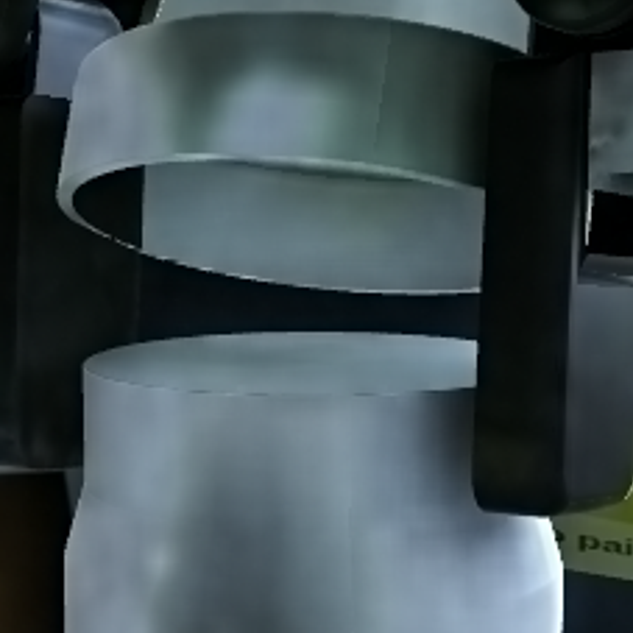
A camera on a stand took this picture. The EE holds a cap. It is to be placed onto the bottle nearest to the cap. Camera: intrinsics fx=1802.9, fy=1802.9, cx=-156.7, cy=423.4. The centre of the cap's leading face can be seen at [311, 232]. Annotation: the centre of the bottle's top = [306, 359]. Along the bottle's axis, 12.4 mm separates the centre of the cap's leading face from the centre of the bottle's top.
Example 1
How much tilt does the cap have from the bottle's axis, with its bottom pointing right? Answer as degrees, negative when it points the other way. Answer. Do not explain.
-7

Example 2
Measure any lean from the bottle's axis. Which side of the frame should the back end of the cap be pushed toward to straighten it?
Left

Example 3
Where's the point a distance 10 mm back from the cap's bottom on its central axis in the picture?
[325, 132]

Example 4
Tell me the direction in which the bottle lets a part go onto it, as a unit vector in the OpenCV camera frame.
[0.04, 0.98, 0.17]

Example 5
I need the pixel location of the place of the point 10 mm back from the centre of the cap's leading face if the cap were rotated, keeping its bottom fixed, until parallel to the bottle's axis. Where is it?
[312, 127]

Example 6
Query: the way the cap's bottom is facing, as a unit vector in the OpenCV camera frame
[-0.17, 0.98, -0.11]

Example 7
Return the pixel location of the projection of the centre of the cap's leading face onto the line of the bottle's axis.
[307, 232]

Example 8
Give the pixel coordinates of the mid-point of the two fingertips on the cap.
[279, 503]

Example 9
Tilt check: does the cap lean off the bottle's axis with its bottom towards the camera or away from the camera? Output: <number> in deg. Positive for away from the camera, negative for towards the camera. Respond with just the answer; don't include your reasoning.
-19

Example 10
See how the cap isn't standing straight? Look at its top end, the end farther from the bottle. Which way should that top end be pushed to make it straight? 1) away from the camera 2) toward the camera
2

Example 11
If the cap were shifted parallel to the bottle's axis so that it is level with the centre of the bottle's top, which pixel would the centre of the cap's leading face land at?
[309, 359]

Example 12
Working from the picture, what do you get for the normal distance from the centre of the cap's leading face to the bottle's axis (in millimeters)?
0.3
